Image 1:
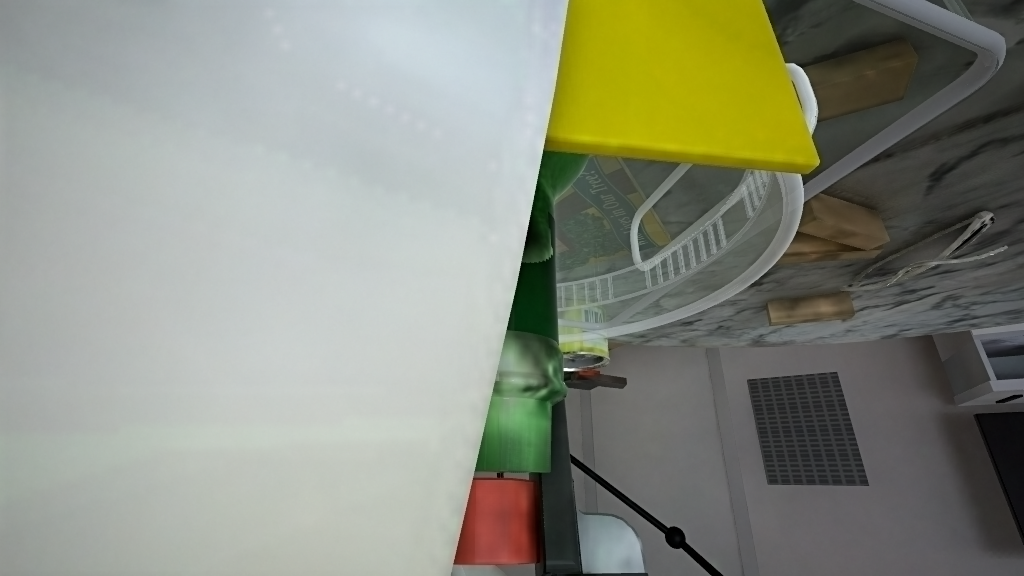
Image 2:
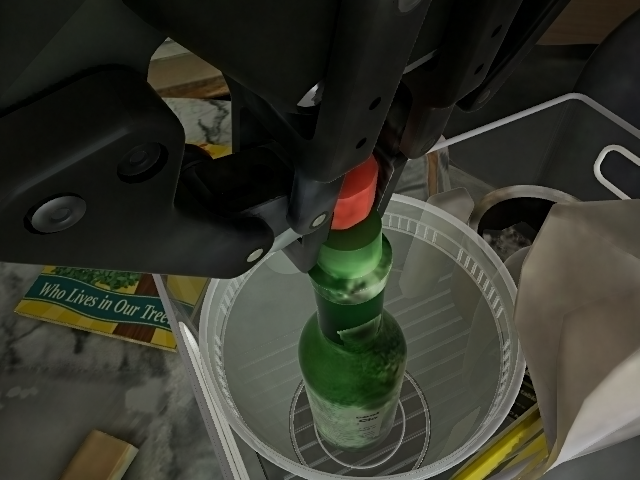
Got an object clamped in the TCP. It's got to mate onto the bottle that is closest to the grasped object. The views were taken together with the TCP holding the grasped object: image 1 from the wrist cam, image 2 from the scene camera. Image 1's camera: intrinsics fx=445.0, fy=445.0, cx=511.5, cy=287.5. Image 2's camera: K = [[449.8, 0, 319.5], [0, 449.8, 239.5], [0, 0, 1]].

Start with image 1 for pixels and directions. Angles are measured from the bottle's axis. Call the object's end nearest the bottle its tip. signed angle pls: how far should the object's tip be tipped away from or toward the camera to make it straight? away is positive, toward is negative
-6.4°
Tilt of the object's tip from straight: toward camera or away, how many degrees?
Away, 6.4°
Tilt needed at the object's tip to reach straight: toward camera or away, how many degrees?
Toward, 6.4°
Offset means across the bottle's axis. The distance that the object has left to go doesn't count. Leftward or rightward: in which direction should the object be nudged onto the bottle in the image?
Rightward
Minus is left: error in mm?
-2.7 mm
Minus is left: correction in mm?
2.7 mm
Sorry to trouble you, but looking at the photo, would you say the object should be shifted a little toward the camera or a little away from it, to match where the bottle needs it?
toward
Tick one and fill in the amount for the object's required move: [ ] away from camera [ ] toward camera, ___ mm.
Toward camera, 8.5 mm
